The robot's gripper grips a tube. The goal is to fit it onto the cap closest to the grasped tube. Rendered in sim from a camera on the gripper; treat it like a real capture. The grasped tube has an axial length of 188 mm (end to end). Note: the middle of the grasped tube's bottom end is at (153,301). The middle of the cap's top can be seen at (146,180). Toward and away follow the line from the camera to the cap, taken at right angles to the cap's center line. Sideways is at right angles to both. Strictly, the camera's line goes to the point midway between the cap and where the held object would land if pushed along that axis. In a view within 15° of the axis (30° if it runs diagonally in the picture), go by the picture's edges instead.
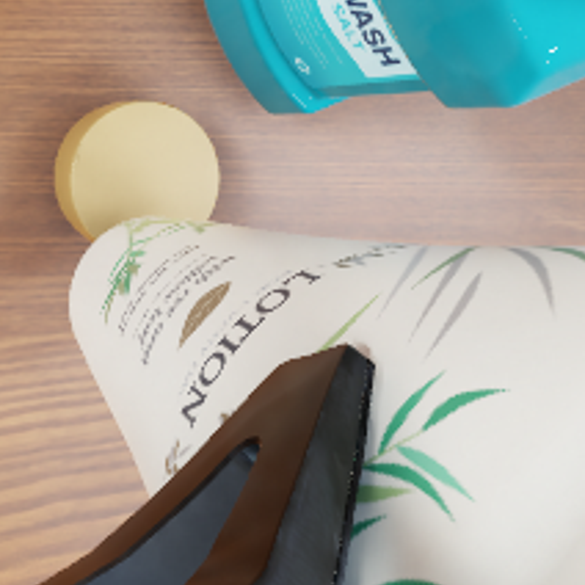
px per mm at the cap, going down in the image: 3.4
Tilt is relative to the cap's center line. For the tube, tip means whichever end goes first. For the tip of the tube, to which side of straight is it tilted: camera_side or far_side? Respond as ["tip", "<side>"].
["tip", "far_side"]
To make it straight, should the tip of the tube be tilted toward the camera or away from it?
The tip should be tilted 6° toward the camera.
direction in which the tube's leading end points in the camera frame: [-0.16, -0.02, 0.99]
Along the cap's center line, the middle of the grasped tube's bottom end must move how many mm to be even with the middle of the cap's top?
Hard to tell at this size: probably 0 to 28 mm. A closer look would help.
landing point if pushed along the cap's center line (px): (137,291)
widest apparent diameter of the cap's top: 159 px
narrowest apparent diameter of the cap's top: 151 px
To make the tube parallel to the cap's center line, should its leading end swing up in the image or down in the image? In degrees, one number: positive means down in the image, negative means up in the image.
0
